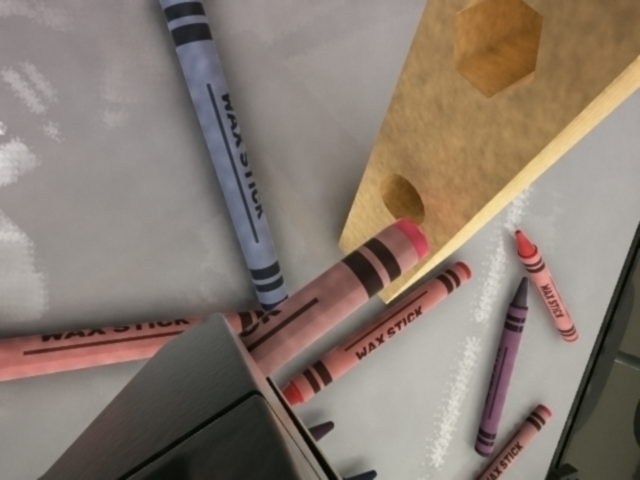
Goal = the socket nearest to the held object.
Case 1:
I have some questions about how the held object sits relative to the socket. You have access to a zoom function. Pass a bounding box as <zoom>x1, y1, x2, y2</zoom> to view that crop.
<zoom>190, 0, 580, 390</zoom>
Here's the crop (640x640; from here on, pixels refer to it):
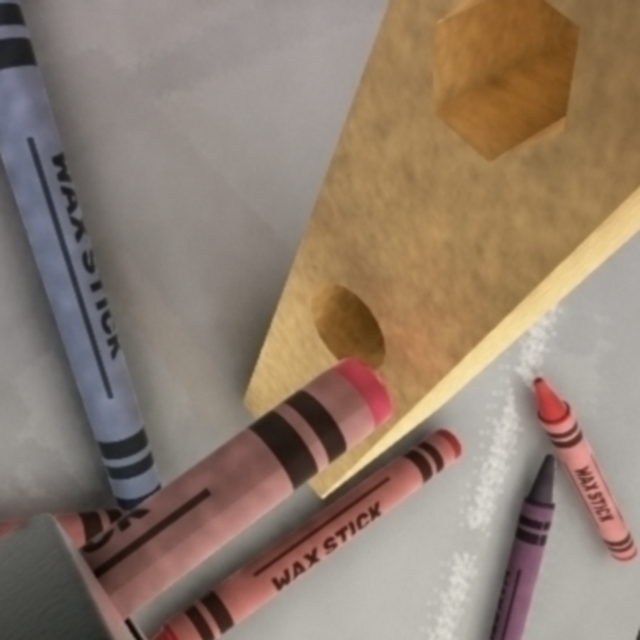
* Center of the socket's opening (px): (346, 329)
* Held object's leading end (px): (369, 385)
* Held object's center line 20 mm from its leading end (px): (221, 495)
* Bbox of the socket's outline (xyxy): [311, 283, 385, 373]
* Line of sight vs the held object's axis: 67 degrees
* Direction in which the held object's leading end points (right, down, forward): [0.81, -0.56, 0.18]
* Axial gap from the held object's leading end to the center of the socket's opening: 6.2 mm
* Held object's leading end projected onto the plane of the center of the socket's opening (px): (408, 357)
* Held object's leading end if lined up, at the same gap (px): (309, 354)

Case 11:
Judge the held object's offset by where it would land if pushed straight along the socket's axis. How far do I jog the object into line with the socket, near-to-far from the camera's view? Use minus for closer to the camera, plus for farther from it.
+6.8 mm

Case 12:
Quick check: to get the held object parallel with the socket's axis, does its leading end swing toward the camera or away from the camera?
Away

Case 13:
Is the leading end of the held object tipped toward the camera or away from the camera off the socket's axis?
Toward
